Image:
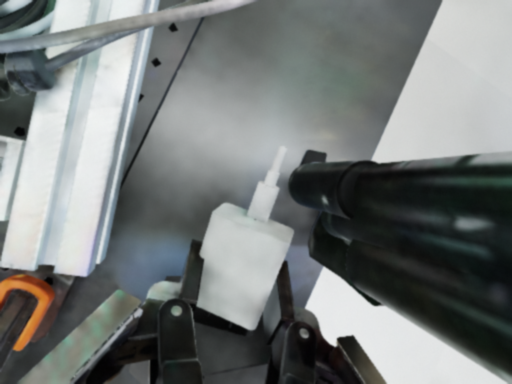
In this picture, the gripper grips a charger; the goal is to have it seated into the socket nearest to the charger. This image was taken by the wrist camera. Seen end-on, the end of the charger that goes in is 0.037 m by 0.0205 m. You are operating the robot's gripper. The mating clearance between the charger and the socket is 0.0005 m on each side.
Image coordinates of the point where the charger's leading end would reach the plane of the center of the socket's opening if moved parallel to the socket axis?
(219, 319)
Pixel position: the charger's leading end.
(219, 319)
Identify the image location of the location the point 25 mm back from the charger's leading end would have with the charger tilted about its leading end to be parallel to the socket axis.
(233, 278)
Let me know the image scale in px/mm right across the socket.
1.9
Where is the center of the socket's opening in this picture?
(218, 313)
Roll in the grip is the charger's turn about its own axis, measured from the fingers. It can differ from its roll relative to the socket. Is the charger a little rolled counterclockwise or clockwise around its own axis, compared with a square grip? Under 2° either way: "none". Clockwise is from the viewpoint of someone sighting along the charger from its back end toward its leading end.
Clockwise
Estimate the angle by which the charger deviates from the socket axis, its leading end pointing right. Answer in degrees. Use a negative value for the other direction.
-1
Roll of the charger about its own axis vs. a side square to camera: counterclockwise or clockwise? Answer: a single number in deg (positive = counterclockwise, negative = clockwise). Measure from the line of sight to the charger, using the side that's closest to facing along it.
-6
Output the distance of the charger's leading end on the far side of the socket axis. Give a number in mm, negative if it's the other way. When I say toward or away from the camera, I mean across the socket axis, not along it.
-4.1
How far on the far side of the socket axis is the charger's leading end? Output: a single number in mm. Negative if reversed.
-4.1
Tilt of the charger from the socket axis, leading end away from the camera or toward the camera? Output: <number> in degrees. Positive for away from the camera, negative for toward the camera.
-1
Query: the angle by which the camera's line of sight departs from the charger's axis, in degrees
52
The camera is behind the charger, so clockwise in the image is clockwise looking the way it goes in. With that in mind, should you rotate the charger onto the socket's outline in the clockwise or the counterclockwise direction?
Rotate it in the counterclockwise direction.
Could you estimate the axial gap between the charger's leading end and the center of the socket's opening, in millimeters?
0.2
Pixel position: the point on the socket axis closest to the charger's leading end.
(218, 313)
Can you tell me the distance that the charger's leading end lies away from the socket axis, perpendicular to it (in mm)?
4.4
